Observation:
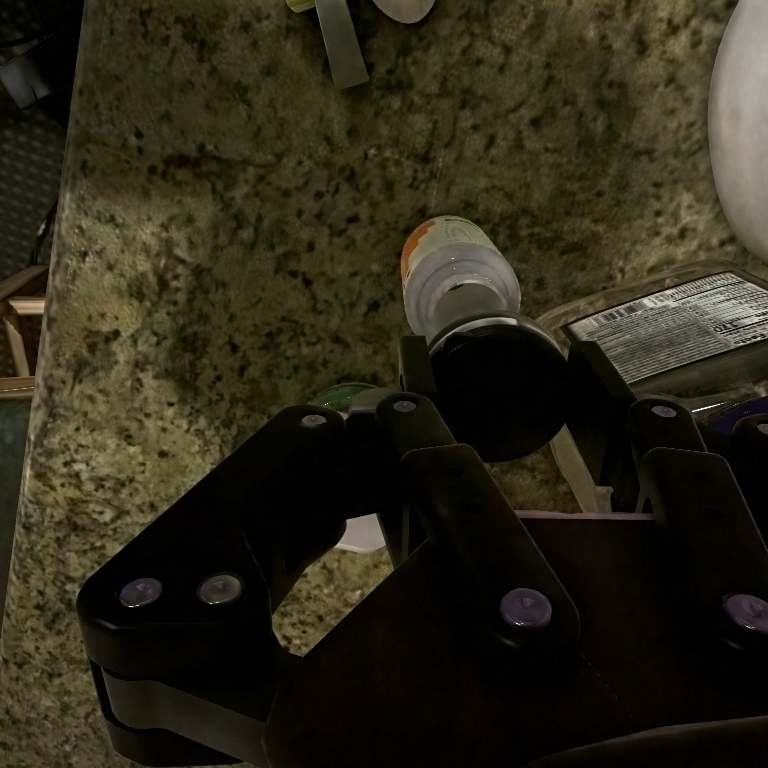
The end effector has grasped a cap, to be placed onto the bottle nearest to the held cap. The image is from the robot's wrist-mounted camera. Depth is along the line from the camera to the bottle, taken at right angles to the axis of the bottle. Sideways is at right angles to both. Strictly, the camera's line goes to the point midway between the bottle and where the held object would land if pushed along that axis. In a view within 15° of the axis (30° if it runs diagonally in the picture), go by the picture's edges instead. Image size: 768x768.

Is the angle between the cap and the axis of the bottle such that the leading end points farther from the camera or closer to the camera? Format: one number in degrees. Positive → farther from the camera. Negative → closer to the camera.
-4

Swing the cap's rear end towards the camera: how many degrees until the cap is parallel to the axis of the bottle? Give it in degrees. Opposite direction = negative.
4

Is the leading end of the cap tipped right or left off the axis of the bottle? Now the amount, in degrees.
3 deg right

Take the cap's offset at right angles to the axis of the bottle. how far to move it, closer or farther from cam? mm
farther, 9.3 mm
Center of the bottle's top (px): [469, 318]
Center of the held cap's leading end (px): [489, 376]
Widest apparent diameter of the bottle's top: 81 px
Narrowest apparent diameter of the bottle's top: 74 px
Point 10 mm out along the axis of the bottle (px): [472, 327]
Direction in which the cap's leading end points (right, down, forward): [0.02, -0.47, 0.88]
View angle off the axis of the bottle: 19 deg
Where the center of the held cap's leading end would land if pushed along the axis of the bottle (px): [459, 298]
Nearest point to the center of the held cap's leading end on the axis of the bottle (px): [502, 403]
